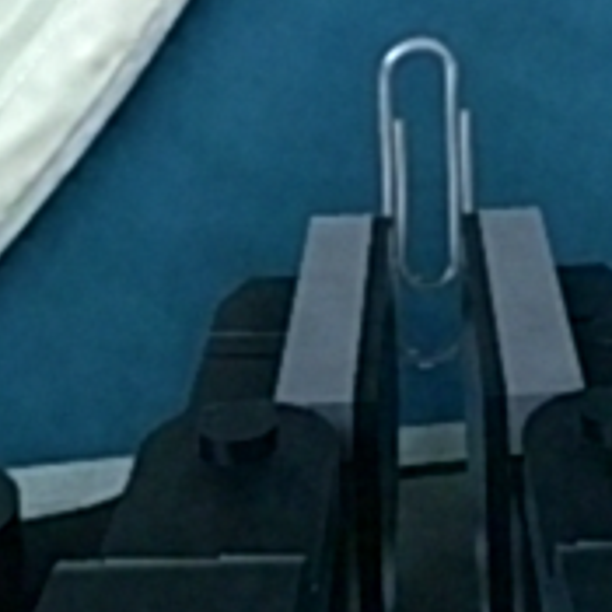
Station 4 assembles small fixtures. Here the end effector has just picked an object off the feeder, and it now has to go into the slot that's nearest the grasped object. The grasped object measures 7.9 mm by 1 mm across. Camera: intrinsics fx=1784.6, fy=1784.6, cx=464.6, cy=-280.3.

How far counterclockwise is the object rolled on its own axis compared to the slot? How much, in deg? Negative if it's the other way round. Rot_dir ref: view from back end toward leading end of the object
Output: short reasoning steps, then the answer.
Across its leading end, its midline runs from (399, 370) to (468, 358)
Matched to the slot, that would run from (397, 363) to (469, 365)
So it's rolled about 25° counterclockwise
Answer: 25
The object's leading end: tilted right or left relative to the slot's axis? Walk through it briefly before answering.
Leading end at (433, 364)
20 mm back along its center line: (426, 136)
If it were straight, that would be at (395, 139)
The difference has a component of 31.2 px right
At about 11.87 px/mm, that's 31.2 / 11.87 = 2.6 mm
Its back end leans asin(2.6 / 20) = 7° that way, so its leading end points left
Answer: Left
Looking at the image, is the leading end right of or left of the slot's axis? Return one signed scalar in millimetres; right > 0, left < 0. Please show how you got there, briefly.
Leading end at (433, 364), slot at (424, 470)
Gap along the axis ≈ 11.6 mm
Pushed straight in, it lands at (455, 492)
Its miss has a component of 27.1 px right
Scale that way ≈ 11.5 px/mm
Offset = 27.1 / 11.5 = 2.4 mm
Answer: 2.4
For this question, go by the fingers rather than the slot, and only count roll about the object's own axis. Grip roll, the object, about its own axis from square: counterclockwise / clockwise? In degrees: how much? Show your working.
Across its leading end, its midline runs from (399, 370) to (468, 358)
Square in the fingers, that would run from (397, 366) to (469, 362)
So it's rolled about 17° counterclockwise
Answer: 17° counterclockwise
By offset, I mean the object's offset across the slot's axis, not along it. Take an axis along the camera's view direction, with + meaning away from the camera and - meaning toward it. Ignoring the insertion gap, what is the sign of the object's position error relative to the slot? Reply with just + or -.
-
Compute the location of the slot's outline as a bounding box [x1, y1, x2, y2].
[371, 457, 477, 482]
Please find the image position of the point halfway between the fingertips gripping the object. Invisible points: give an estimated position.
(428, 360)
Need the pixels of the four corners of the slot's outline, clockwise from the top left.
(375, 468), (477, 457), (474, 472), (371, 482)
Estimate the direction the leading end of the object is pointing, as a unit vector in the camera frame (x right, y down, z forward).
[0.03, 1.00, 0.09]
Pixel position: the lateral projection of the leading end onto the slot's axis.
(402, 345)
